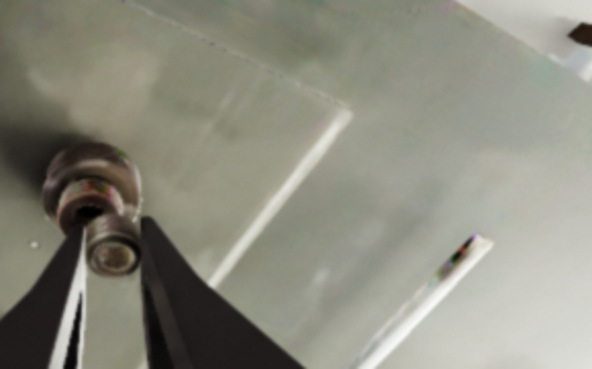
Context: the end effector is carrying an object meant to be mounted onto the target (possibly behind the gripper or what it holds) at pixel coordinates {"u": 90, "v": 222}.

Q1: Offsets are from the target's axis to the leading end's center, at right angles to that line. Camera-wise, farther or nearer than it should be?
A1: Farther

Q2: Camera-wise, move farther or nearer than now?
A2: Nearer

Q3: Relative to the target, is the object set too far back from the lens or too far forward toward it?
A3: Too far back from the lens, 2.6 mm.

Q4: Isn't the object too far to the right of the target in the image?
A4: Yes
